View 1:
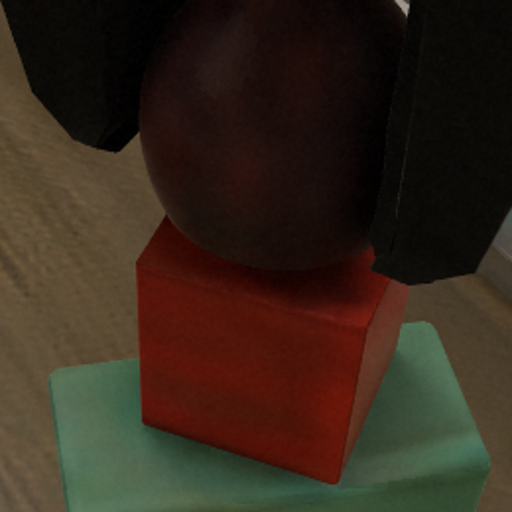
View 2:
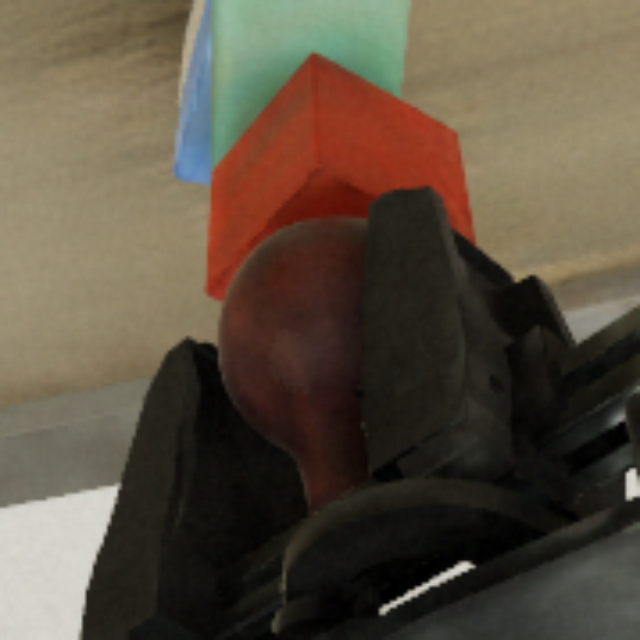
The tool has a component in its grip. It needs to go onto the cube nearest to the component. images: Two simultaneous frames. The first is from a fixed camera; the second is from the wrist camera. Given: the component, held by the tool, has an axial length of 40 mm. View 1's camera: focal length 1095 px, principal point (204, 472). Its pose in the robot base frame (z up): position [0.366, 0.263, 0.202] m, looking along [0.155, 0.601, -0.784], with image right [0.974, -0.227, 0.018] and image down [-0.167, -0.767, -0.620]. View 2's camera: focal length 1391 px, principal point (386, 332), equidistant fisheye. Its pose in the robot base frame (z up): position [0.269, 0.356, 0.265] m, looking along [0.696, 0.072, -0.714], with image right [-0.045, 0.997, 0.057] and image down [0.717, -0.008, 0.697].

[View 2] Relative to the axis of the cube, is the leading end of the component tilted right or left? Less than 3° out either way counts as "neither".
neither
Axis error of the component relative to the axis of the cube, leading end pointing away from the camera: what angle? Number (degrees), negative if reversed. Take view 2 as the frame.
0
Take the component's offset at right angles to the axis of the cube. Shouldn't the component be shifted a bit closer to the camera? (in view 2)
No
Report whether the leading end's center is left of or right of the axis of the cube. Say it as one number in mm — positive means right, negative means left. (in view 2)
-0.4
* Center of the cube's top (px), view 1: (288, 223)
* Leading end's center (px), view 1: (279, 190)
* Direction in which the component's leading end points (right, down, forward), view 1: [-0.03, 0.62, 0.79]
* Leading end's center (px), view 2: (336, 292)
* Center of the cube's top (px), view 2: (338, 275)
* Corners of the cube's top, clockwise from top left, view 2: (311, 163), (481, 252), (362, 373), (199, 299)
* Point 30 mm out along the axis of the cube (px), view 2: (346, 433)
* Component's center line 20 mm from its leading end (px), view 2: (340, 399)
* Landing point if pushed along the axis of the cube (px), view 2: (335, 266)
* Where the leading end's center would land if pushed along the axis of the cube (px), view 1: (276, 227)
